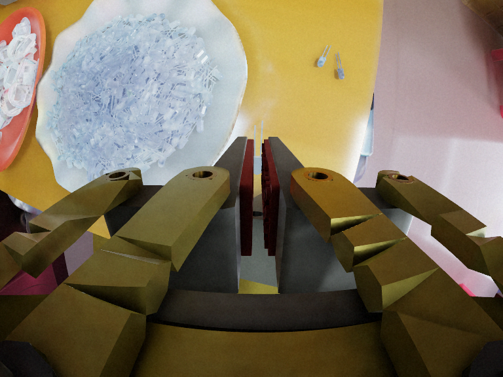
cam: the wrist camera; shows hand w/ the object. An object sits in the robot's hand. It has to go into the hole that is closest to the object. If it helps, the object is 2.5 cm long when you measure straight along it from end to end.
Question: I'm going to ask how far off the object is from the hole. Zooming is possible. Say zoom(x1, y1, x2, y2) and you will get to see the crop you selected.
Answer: zoom(180, 80, 330, 230)
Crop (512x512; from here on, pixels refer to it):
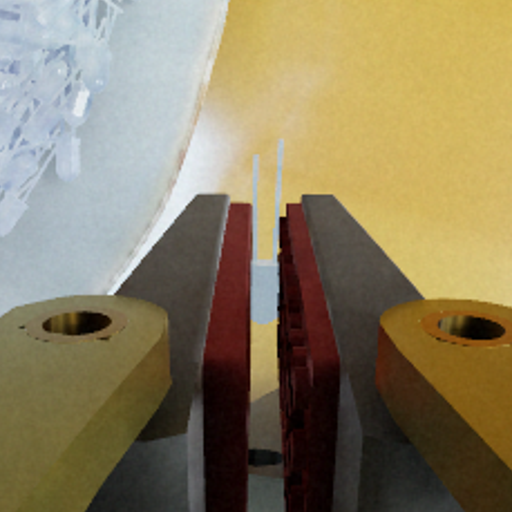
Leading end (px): (262, 323)
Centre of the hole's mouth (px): (256, 457)
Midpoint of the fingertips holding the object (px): (264, 281)
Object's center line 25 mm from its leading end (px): (269, 140)
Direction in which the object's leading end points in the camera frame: [-0.04, 0.96, 0.28]
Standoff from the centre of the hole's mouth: 21.1 mm
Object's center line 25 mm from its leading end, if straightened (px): (266, 141)
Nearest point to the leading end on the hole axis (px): (259, 318)
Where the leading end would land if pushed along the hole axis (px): (258, 470)

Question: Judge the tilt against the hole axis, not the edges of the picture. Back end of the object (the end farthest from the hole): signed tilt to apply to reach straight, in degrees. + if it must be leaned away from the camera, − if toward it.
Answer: 5°

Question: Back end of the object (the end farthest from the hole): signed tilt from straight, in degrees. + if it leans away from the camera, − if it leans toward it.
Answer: -5°

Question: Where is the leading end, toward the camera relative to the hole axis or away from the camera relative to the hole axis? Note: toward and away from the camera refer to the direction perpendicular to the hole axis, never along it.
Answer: Toward
